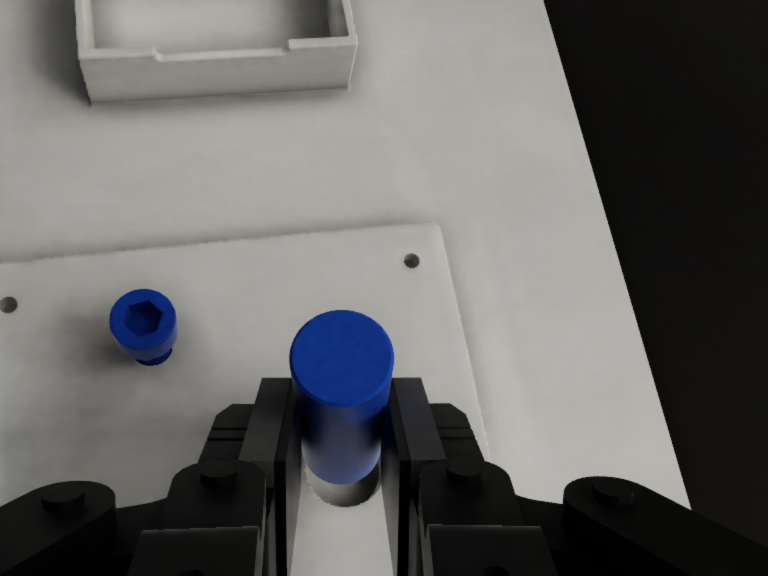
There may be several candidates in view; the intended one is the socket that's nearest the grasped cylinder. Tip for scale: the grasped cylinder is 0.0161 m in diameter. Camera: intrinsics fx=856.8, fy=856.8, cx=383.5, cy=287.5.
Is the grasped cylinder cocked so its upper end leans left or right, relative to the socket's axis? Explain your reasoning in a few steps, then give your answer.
Bottom at (341, 445)
30 mm back along its center line: (341, 397)
If it were straight, that would be at (361, 413)
The difference has a component of 20.0 px left
At about 5.75 px/mm, that's 20.0 / 5.75 = 3.5 mm
Its upper end leans asin(3.5 / 30) = 7° that way, so its bottom points right
So: Left
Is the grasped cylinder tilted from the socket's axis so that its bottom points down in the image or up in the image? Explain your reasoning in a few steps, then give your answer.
Bottom at (341, 445)
30 mm back along its center line: (341, 397)
If it were straight, that would be at (361, 413)
The difference has a component of 15.5 px up in the image
At about 5.69 px/mm, that's 15.5 / 5.69 = 2.7 mm
Its upper end leans asin(2.7 / 30) = 5° that way, so its bottom points down in the image
So: Down
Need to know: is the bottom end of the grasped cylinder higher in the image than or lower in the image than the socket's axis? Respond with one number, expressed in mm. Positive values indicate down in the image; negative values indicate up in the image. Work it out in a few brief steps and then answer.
Bottom at (341, 445), socket at (344, 465)
Gap along the axis ≈ 10.6 mm
Pushed straight in, it lands at (335, 455)
Its miss has a component of 10.3 px up in the image
Scale that way ≈ 4.67 px/mm
Offset = 10.3 / 4.67 = 2.2 mm
So: -2.2
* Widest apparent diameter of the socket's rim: 81 px
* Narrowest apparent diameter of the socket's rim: 79 px
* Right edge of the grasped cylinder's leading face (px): (380, 445)
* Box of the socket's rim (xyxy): [305, 426, 384, 506]
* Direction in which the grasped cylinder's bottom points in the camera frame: [-0.04, 0.44, 0.90]
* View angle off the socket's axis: 12°
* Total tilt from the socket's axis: 8°
